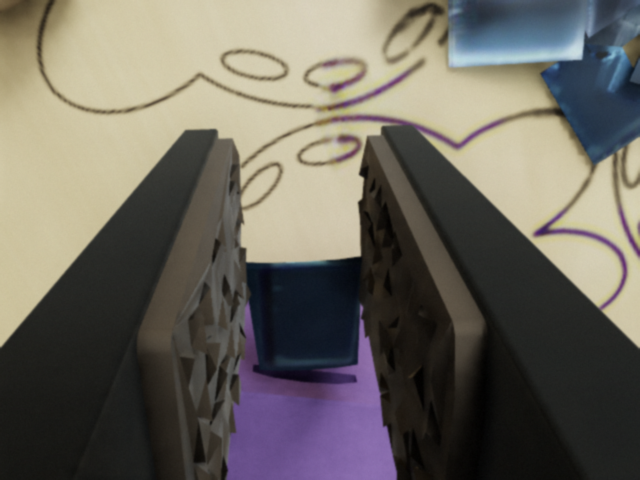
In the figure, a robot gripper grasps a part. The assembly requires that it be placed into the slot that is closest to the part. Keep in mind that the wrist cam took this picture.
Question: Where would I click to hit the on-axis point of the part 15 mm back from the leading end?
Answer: (305, 307)

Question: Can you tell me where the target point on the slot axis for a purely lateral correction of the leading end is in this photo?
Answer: (309, 350)

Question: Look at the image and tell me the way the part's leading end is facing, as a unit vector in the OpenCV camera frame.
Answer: [0.02, 0.70, 0.71]

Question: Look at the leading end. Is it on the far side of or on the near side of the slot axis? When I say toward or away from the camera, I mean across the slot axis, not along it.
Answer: near side

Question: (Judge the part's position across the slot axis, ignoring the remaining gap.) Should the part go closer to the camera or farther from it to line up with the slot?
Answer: Farther

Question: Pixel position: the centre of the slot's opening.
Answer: (305, 375)

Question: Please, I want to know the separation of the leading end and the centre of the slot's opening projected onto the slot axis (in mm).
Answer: 5

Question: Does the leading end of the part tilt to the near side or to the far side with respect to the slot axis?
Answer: far side

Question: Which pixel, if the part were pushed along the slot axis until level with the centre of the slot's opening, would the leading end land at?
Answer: (303, 393)

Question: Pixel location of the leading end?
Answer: (308, 366)

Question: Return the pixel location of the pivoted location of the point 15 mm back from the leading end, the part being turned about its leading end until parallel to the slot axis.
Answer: (323, 283)

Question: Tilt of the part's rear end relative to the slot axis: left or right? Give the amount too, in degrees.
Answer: 8 deg left

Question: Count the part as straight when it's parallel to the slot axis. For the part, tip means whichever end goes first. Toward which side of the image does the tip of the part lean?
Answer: Right

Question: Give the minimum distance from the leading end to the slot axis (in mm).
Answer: 5
